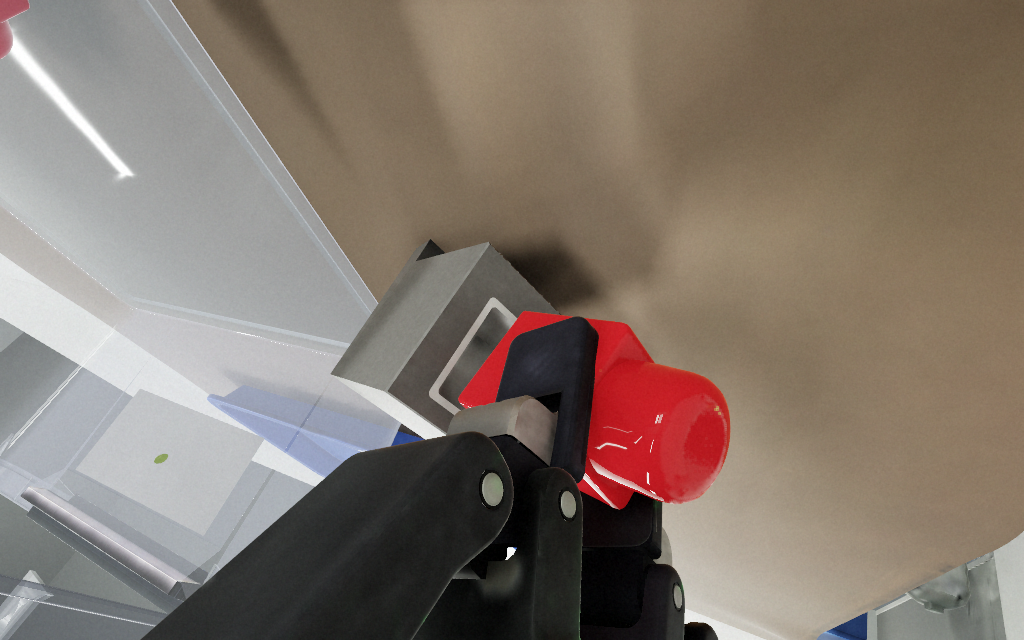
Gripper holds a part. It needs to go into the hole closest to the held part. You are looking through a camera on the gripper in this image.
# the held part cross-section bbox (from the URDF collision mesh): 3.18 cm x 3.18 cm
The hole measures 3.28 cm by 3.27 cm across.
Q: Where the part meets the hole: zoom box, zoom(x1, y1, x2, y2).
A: zoom(290, 140, 720, 570)
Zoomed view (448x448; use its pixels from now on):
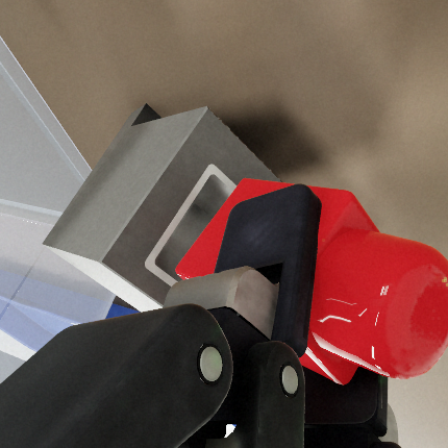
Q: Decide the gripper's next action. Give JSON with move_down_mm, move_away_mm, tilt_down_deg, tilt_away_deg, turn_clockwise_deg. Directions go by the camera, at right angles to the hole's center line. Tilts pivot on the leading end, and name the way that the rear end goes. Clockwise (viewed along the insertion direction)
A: {"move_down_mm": -1.8, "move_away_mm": 3.7, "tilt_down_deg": -5, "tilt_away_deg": -4, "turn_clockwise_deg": -4}
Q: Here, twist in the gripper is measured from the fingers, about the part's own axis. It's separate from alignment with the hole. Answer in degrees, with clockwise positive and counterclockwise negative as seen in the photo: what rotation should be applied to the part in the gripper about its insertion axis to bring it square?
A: -1.7°
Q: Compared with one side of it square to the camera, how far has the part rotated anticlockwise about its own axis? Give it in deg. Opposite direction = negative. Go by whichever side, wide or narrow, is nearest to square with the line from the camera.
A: -22.7
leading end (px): (243, 257)
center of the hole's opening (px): (220, 246)
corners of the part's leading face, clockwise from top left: (244, 175), (302, 246), (243, 335), (172, 270)
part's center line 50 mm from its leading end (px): (399, 307)
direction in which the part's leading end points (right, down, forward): [-0.60, -0.09, 0.80]
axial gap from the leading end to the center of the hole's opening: 18 mm
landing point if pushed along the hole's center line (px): (209, 251)
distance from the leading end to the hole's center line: 4 mm
